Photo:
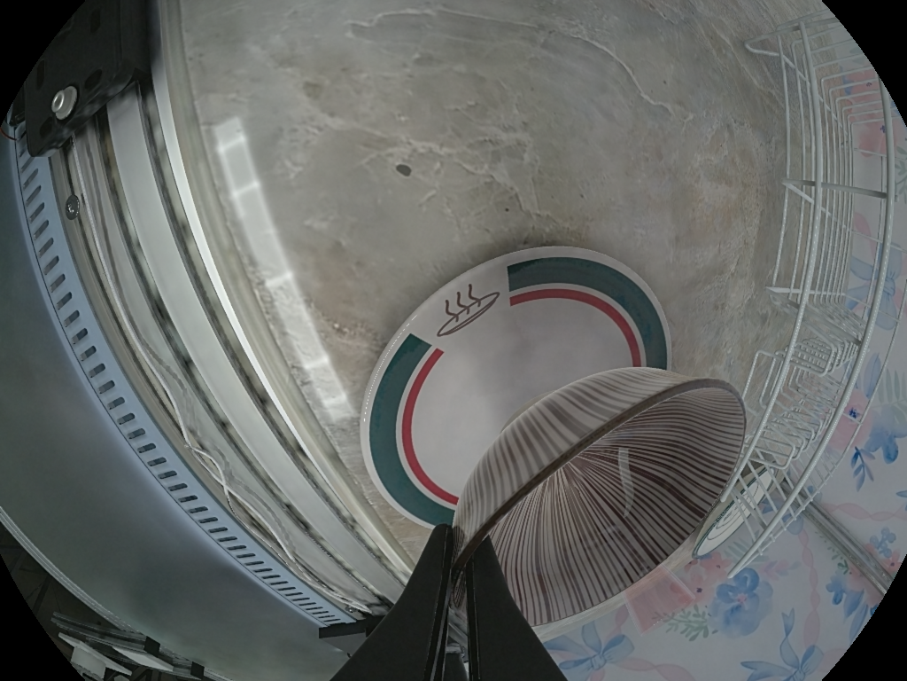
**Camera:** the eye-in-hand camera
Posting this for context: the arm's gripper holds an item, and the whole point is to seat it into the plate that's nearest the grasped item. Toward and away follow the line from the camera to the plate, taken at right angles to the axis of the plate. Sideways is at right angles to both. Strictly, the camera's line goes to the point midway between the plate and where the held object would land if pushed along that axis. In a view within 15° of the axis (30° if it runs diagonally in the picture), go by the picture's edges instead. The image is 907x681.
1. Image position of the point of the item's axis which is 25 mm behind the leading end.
(576, 475)
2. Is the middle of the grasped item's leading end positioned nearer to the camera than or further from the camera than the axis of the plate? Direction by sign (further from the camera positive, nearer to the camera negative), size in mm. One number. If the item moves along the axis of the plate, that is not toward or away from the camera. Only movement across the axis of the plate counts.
-17.3
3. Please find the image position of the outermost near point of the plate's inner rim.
(446, 298)
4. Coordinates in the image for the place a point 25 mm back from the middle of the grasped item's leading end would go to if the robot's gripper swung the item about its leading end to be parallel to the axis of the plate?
(575, 476)
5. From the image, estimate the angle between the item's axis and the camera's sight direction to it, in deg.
48
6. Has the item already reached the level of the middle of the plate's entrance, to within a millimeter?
no
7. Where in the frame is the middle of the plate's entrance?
(542, 428)
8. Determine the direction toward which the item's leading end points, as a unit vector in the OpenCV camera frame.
[-0.23, -0.36, 0.90]
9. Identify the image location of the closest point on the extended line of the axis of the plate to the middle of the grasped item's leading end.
(563, 456)
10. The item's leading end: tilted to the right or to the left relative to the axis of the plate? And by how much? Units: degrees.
1° left
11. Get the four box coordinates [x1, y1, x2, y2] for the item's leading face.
[494, 388, 594, 480]
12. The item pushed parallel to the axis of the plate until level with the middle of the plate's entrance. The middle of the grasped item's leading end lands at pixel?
(526, 409)
